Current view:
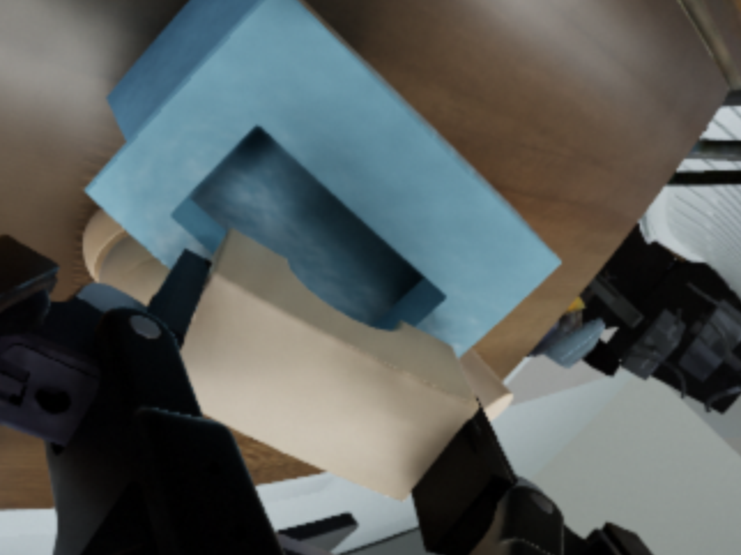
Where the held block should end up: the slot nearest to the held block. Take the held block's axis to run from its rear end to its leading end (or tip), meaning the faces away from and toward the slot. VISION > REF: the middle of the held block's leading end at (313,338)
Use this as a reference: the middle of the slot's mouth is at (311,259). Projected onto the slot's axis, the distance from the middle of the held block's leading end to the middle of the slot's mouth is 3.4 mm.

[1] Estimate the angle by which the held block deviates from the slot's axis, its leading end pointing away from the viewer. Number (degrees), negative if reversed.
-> 4
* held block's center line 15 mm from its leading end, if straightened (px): (314,372)
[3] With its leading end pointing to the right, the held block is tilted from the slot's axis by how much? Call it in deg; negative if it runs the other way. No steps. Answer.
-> 0
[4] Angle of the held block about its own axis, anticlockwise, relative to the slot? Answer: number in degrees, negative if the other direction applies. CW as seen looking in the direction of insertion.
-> 13
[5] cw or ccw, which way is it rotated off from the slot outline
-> ccw
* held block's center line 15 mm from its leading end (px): (314,368)
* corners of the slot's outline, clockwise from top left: (257,123), (448,297), (360,374), (169,215)
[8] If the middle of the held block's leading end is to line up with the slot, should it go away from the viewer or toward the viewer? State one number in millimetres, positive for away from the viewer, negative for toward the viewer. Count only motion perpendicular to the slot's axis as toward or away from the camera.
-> -19.2
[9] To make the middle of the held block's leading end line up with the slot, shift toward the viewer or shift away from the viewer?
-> toward
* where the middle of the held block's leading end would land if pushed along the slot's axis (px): (313,331)
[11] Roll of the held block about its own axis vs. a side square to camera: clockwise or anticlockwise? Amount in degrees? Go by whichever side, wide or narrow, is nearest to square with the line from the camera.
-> 31° clockwise
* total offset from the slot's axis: 19.2 mm
